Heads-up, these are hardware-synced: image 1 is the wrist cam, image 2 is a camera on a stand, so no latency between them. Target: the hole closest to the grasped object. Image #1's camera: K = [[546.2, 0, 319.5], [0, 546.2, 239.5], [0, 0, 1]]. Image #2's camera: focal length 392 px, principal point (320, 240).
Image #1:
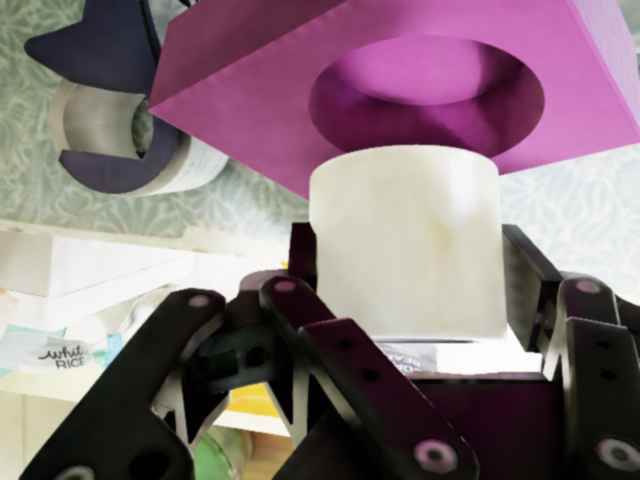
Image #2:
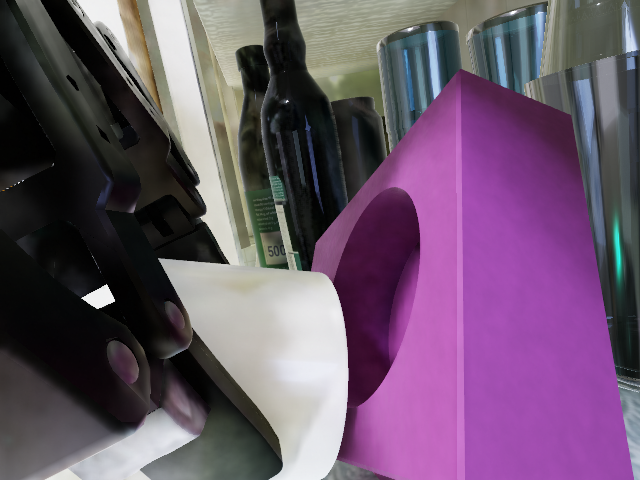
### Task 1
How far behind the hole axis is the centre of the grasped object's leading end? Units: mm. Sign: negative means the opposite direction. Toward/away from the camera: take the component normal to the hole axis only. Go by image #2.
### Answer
+13.5
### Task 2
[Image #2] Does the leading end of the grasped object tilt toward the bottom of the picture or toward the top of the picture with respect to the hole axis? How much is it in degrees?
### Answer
Up, 9.6 degrees
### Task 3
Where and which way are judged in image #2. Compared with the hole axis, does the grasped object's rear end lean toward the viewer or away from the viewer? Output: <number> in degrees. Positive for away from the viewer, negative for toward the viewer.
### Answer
-1.0
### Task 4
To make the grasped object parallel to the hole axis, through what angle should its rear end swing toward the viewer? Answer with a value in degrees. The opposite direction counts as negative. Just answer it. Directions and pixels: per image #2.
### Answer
-1.0
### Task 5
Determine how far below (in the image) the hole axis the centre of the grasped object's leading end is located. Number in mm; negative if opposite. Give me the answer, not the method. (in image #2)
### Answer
+24.1
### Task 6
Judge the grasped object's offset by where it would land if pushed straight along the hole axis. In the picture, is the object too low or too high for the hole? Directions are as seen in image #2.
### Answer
It's too low in the picture.
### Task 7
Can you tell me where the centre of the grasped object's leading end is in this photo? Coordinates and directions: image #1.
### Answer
(401, 177)
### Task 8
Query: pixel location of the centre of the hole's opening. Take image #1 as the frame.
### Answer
(421, 115)
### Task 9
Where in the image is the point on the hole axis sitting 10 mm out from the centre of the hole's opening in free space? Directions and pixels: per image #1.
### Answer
(420, 148)
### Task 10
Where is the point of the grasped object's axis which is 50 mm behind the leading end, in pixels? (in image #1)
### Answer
(405, 340)
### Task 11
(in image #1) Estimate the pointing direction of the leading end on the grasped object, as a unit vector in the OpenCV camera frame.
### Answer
[0.01, -0.98, 0.21]
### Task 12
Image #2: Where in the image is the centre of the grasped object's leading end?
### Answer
(316, 368)
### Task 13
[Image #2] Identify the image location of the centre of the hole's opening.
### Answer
(362, 291)
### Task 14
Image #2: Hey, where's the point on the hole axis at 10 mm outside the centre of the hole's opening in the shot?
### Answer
(329, 282)
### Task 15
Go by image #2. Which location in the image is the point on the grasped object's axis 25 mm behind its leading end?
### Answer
(230, 366)
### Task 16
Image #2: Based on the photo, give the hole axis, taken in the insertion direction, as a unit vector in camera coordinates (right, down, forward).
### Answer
[0.94, 0.26, 0.22]
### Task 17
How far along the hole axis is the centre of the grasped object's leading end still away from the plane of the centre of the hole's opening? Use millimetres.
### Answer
4.5 mm
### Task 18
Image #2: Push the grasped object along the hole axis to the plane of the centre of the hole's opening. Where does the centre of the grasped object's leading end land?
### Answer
(330, 371)
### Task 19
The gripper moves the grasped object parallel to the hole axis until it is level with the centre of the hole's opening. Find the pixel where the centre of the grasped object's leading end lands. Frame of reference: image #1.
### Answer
(402, 164)
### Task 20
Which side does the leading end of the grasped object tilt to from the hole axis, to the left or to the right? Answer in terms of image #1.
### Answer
Left
